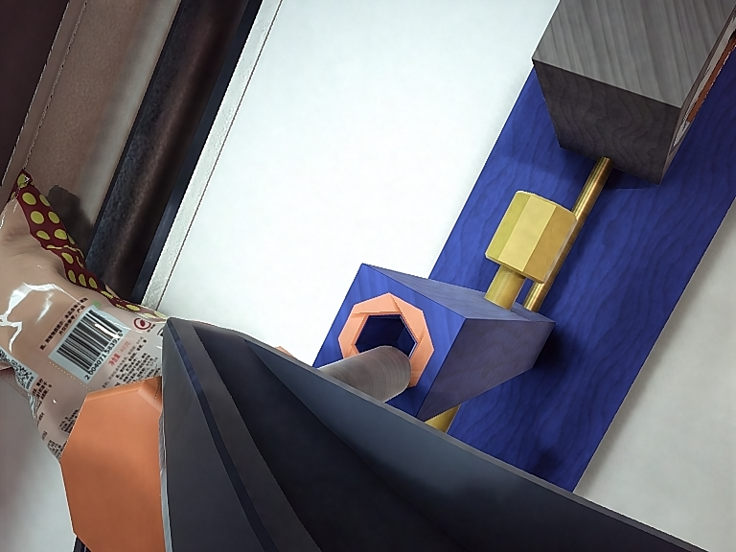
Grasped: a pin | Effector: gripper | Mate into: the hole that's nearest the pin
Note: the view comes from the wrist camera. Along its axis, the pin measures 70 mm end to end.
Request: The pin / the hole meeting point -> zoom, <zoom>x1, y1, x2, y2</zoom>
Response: <zoom>310, 270, 500, 460</zoom>
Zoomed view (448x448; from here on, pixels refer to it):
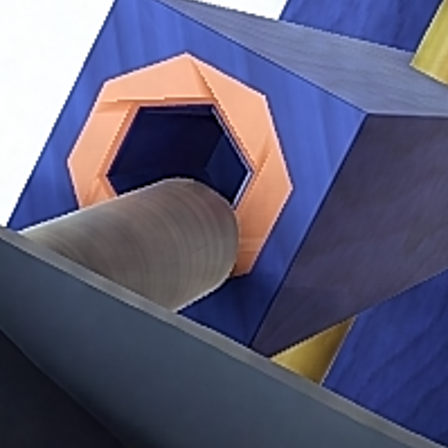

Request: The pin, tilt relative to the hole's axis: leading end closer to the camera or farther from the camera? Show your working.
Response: If it were straight, the pin would be seen about 20° from end-on
It's seen about 24° from end-on
Its back end leans 24 - 20 = 4° farther from the camera, so its leading end points closer to the camera
So: Closer

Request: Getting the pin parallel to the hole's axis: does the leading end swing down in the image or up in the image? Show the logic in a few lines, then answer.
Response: Leading end at (205, 227)
20 mm back along its center line: (103, 273)
If it were straight, that would be at (113, 244)
The difference has a component of 28.0 px down in the image
At about 13.78 px/mm, that's 28.0 / 13.78 = 2.0 mm
Its back end leans asin(2.0 / 20) = 6° that way, so its leading end points up in the image
So: Down

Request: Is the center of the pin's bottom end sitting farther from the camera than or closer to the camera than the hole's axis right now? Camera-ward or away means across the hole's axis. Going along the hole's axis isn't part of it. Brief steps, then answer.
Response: Leading end at (205, 227), hole at (176, 173)
Gap along the axis ≈ 2.3 mm
Pushed straight in, it lands at (213, 225)
Its miss has a component of 30.4 px closer to the camera
Scale that way ≈ 10.53 px/mm
Offset = 30.4 / 10.53 = 2.9 mm
So: Closer

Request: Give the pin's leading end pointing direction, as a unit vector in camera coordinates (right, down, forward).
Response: [0.42, -0.03, 0.91]
